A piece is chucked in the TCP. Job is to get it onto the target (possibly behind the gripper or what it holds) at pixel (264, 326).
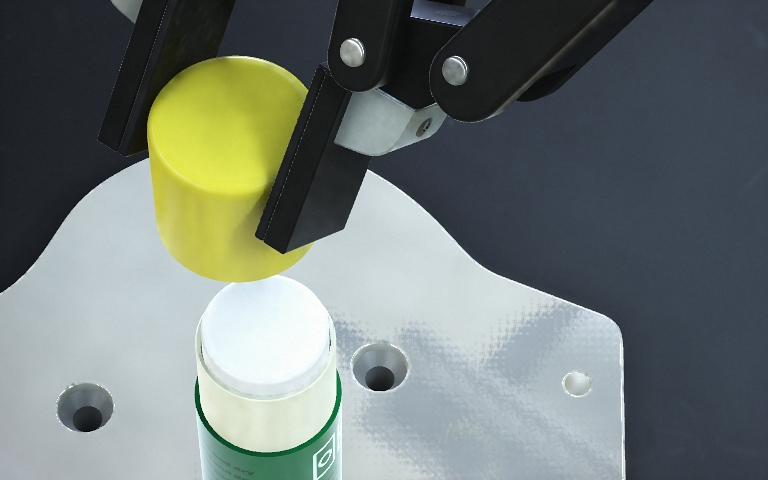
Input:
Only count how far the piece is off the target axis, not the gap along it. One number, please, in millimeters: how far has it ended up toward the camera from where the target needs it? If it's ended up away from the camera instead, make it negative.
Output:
-13.2 mm
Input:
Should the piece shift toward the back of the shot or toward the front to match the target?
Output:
Toward the front
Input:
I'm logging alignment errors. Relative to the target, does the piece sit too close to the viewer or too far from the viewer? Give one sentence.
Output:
It sits too far from the viewer.
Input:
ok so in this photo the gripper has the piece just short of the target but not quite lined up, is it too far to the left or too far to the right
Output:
too far to the left
